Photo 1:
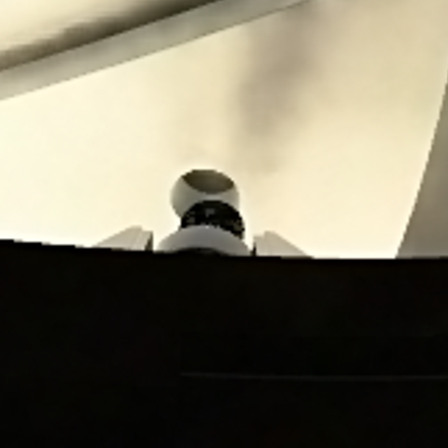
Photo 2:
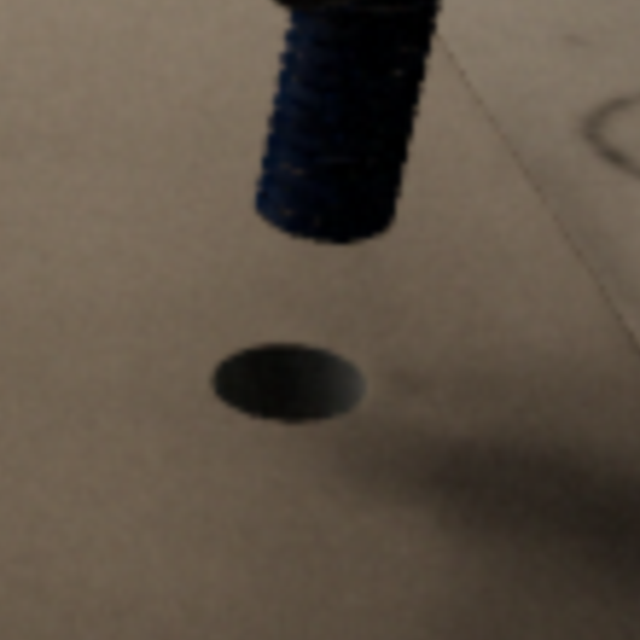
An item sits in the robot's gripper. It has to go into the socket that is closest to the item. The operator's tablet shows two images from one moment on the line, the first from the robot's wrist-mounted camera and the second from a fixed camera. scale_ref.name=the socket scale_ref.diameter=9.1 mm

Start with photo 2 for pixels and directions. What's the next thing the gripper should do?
Swing the item's back end 8 degrees to the left and 2 degrees away from the viewer, pivoting on its leading end. Shift the item 1.7 mm to the left and 2.2 mm away from the viewer. Then push it straight in.
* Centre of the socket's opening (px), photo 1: (205, 199)
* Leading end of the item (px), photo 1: (212, 227)
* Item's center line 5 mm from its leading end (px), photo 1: (209, 240)
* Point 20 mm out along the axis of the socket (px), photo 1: (192, 268)
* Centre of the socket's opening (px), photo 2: (289, 380)
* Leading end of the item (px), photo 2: (323, 211)
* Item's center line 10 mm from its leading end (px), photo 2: (355, 54)
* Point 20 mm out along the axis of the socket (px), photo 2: (298, 75)
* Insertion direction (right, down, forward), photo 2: [0.01, 0.92, 0.39]
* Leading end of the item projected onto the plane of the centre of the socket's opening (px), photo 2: (316, 400)
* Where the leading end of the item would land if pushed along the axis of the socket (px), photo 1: (218, 186)
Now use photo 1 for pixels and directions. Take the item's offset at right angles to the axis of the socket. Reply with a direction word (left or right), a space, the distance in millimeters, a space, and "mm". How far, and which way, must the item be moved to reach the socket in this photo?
left 1.5 mm
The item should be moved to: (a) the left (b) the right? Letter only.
a
